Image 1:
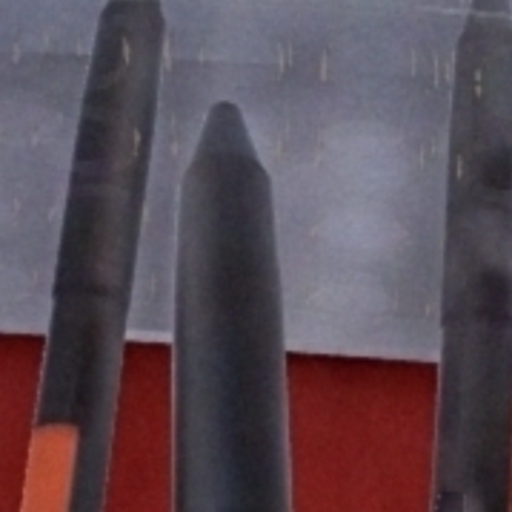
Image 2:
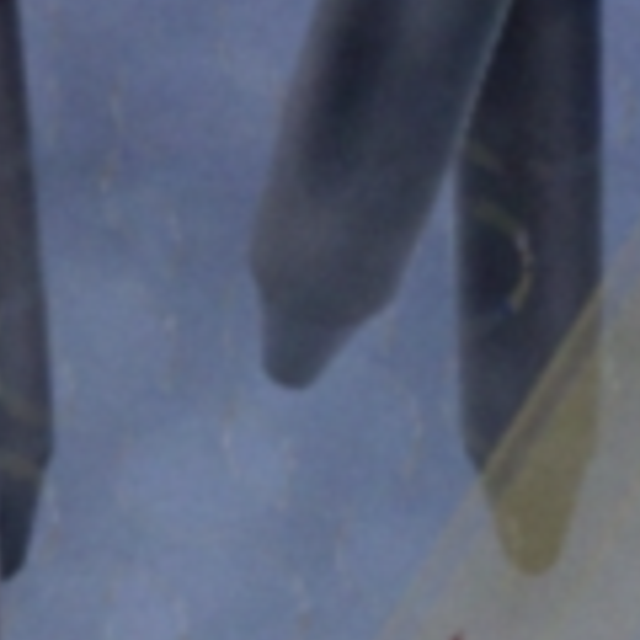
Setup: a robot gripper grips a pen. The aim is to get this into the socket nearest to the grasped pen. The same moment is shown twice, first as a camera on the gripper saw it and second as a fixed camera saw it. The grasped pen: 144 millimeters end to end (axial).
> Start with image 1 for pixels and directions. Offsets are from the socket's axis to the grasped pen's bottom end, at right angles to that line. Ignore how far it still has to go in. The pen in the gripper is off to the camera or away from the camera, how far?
Away from the camera, 2.4 mm.

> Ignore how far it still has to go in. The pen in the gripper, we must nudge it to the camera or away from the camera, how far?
To the camera, 2.4 mm.

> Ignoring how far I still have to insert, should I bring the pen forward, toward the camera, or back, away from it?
I should bring it forward.

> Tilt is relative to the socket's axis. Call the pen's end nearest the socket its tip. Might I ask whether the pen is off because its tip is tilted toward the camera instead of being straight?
No

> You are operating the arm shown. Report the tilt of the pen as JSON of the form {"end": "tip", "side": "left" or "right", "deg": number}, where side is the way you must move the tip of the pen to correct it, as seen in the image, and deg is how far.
{"end": "tip", "side": "right", "deg": 5}
